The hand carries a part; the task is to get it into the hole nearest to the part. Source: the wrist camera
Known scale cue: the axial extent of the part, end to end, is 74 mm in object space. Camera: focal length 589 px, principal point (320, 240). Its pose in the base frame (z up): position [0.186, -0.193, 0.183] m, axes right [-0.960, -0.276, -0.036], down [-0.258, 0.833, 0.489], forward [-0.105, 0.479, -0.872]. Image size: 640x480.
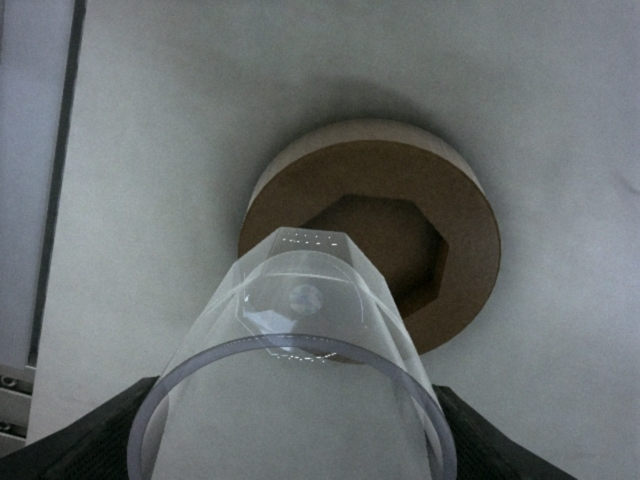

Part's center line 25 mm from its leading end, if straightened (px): (301, 349)
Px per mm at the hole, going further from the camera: 2.6
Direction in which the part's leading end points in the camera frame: [0.02, -0.39, 0.92]
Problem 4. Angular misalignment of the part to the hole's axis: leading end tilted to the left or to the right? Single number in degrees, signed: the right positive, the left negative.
-1
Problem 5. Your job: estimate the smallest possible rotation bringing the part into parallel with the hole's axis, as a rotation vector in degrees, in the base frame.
[-7, -1, 0]
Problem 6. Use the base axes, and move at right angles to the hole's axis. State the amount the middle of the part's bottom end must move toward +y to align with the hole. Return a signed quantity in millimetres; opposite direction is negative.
-10
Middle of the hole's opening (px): (368, 265)
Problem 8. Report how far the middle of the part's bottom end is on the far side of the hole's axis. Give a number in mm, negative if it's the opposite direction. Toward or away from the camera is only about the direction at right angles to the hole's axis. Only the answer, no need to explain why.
5
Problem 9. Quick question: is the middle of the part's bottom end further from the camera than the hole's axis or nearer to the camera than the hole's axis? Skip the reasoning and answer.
Further
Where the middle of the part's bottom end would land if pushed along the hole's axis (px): (308, 276)
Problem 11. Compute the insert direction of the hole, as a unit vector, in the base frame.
[0.00, 0.00, -1.00]
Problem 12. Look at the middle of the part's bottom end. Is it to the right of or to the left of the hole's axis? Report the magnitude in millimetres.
Left, 19 mm
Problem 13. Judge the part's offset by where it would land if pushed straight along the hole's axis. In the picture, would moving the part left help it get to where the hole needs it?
No
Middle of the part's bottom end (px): (306, 297)
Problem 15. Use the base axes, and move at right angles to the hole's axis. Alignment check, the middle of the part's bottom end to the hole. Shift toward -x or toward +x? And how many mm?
-x, 17 mm
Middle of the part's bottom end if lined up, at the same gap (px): (369, 285)
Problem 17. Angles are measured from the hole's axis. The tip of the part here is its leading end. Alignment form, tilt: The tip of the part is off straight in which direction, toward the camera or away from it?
The tip is off straight by 7° away from the camera.
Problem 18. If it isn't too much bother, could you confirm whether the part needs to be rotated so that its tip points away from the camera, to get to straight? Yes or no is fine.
No
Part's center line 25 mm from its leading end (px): (302, 341)
